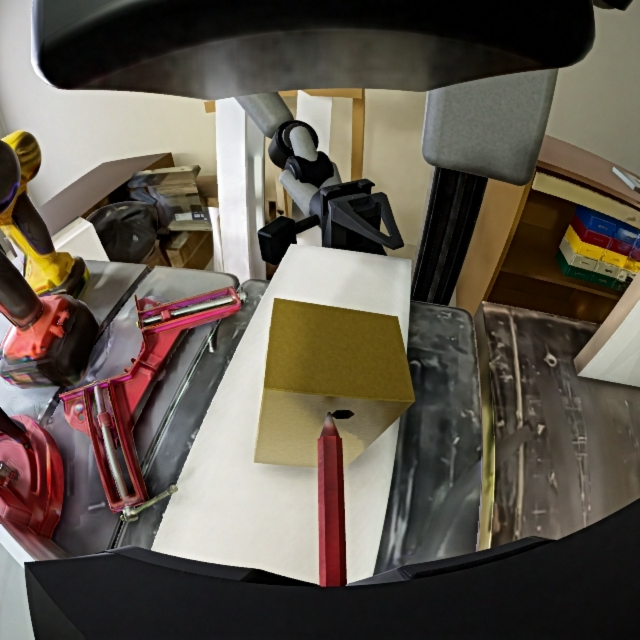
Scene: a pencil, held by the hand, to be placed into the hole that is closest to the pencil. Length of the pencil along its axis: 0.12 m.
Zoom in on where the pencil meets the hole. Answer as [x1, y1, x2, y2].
[230, 350, 380, 500]
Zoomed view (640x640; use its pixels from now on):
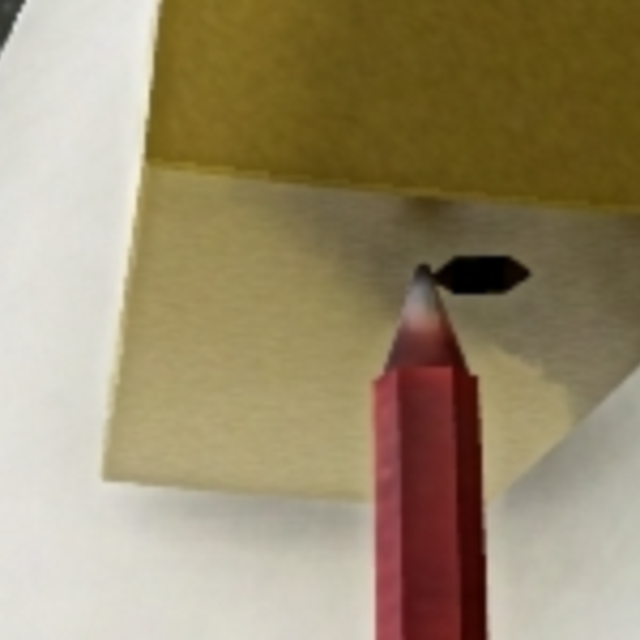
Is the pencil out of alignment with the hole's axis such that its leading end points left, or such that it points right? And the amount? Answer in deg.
0°
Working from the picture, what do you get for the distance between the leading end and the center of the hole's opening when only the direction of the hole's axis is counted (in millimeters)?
1 mm
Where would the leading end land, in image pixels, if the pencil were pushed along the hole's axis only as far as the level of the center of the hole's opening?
(422, 246)
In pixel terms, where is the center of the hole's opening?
(480, 275)
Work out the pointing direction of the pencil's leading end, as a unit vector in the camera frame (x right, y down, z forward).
[-0.01, -0.81, 0.59]
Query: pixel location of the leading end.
(422, 262)
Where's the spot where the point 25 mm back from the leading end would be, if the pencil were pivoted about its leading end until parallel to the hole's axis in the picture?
(429, 558)
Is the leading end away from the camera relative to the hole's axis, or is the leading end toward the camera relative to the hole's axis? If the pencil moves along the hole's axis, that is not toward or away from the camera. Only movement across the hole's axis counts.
toward
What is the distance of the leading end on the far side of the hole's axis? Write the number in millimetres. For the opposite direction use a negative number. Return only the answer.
-6
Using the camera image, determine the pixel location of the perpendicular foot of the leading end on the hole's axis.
(481, 290)
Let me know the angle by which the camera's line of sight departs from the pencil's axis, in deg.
70°
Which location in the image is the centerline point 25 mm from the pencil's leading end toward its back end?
(430, 563)
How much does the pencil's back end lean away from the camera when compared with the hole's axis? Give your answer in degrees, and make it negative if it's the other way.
6
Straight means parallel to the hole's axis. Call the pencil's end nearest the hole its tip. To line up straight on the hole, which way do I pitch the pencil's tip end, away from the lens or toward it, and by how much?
Away from the lens, 6°
